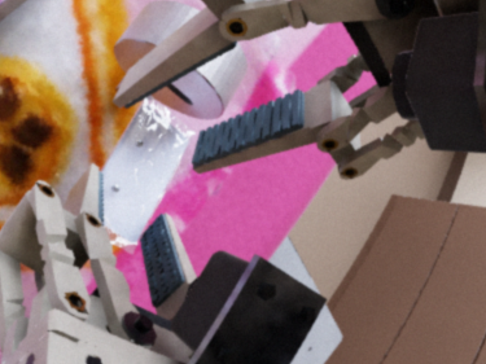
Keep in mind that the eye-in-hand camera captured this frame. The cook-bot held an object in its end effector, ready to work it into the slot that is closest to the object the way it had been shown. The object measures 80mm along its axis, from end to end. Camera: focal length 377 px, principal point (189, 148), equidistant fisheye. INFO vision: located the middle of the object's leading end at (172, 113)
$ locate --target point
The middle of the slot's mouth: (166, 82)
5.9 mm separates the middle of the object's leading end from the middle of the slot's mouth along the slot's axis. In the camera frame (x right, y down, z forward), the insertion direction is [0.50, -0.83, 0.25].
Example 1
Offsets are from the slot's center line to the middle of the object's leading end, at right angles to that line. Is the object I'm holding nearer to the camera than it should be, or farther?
It's farther than it should be.
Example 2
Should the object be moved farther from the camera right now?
No
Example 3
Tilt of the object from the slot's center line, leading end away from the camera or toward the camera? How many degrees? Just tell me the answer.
Away, 10°
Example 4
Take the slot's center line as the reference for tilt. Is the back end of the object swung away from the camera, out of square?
No
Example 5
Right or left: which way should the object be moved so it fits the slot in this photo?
left
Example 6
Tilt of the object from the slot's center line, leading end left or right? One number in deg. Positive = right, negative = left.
-2
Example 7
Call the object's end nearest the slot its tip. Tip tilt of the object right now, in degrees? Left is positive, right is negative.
+2°
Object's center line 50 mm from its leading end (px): (130, 187)
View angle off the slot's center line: 69°
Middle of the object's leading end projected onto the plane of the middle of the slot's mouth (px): (177, 104)
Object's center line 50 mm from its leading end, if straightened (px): (125, 187)
